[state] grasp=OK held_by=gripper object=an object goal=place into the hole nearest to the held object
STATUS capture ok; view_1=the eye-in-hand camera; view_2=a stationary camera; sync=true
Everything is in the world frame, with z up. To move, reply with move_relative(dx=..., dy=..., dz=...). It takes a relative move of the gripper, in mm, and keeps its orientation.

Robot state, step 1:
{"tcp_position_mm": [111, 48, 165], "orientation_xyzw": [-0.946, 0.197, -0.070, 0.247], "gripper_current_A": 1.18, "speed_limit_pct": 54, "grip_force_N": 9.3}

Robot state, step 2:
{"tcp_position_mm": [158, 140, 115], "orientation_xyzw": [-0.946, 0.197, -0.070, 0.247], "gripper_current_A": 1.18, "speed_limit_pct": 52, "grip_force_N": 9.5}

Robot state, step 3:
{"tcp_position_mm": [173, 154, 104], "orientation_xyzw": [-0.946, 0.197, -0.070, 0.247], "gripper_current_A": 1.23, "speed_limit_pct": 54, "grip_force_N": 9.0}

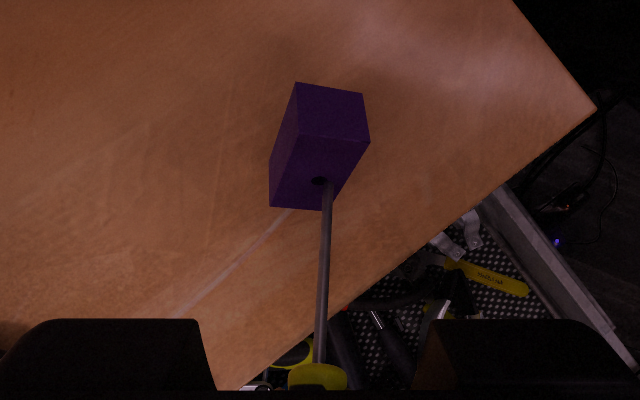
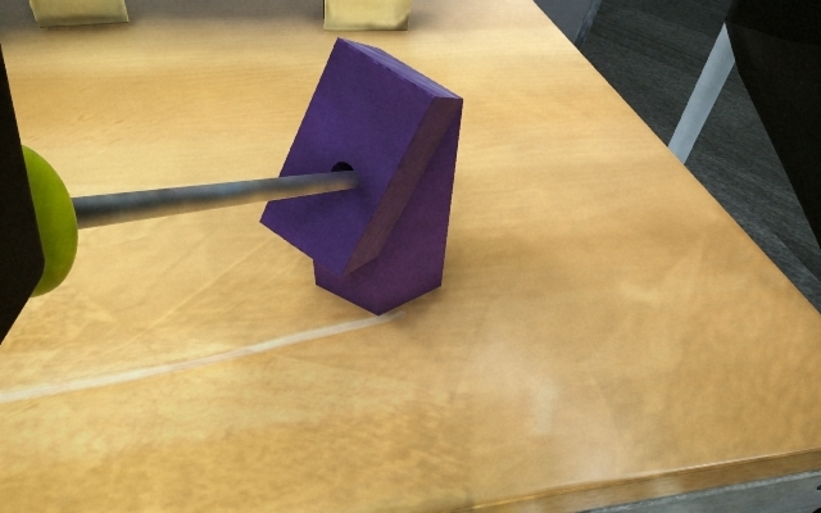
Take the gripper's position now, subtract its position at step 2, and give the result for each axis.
[15, 14, -11]

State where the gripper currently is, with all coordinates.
[173, 154, 104]
